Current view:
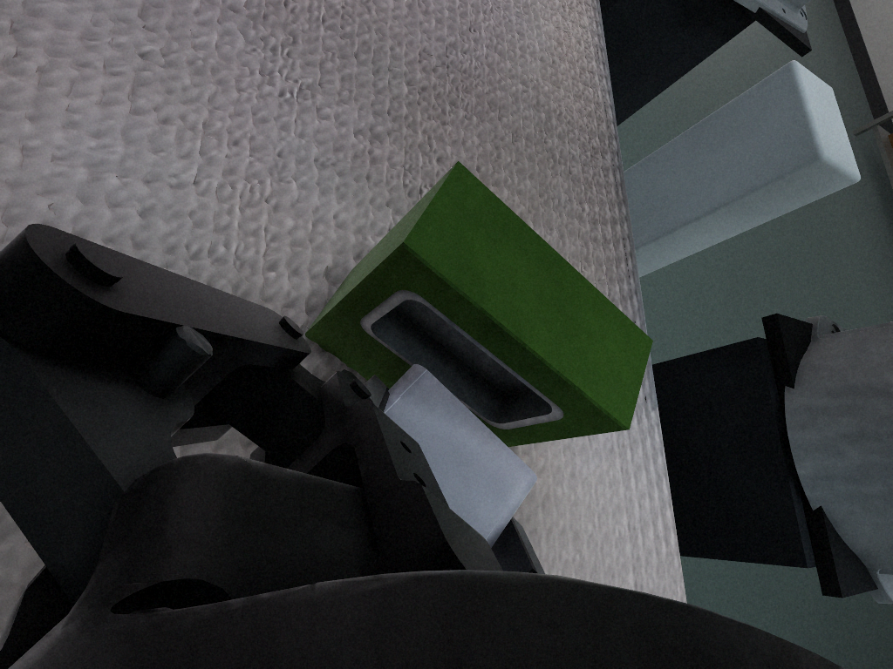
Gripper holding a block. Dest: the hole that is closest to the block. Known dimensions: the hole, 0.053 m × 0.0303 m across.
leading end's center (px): (463, 429)
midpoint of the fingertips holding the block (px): (422, 478)
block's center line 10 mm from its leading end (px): (443, 453)
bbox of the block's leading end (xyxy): [394, 360, 542, 488]
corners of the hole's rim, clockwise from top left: (365, 328), (412, 294), (559, 412), (495, 425)
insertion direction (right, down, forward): [0.41, -0.76, 0.51]
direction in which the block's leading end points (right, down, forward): [0.61, -0.63, 0.49]
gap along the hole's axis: 9.1 mm
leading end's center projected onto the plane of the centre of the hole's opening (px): (474, 404)
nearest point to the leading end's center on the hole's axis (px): (446, 394)
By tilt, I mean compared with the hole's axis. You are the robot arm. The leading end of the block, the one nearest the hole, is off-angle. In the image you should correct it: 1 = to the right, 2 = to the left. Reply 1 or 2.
2
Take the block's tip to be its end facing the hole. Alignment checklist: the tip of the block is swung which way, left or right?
right
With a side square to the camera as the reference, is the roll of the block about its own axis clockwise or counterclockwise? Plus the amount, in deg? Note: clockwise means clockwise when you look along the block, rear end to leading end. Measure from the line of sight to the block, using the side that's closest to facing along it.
9 degrees clockwise
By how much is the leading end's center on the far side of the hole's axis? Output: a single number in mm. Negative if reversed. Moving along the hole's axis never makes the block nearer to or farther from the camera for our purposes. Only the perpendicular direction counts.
17.4
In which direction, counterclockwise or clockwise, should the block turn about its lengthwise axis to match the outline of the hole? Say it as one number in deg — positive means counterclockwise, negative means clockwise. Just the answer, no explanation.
-12
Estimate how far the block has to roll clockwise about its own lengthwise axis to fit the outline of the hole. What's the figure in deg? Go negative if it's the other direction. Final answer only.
12
